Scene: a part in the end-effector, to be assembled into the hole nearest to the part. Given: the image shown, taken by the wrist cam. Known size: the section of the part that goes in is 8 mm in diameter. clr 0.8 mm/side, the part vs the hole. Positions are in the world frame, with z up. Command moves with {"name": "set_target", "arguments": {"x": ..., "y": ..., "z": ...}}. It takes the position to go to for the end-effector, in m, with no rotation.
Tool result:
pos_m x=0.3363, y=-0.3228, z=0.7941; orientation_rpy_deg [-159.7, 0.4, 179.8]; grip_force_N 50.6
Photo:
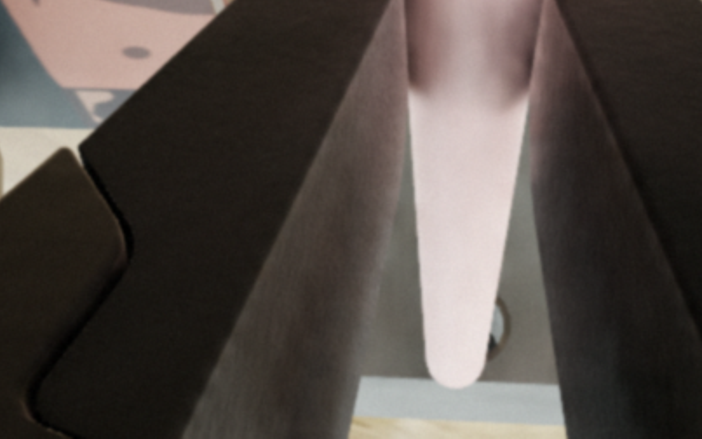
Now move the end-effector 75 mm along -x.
{"name": "set_target", "arguments": {"x": 0.2613, "y": -0.3228, "z": 0.7941}}
